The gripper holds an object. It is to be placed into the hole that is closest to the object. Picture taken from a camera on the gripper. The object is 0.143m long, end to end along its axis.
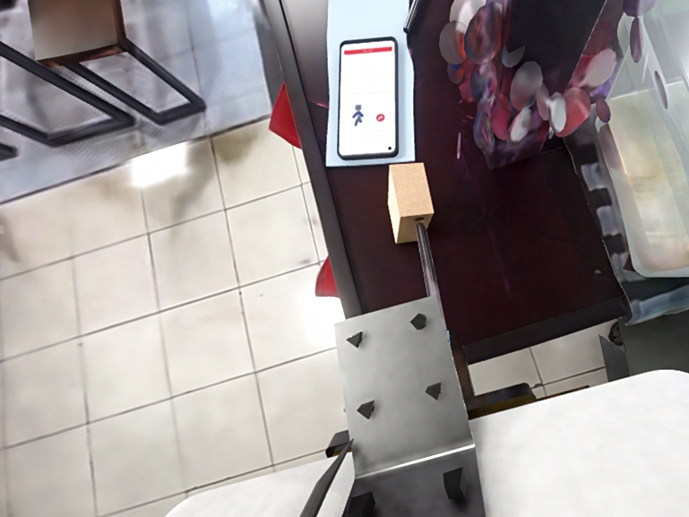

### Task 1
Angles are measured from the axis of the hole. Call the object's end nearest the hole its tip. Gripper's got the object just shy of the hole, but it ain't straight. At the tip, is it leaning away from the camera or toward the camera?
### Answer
Away
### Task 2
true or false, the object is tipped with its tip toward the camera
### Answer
false
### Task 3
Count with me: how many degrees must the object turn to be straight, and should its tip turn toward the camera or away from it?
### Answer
25 degrees, toward the camera.
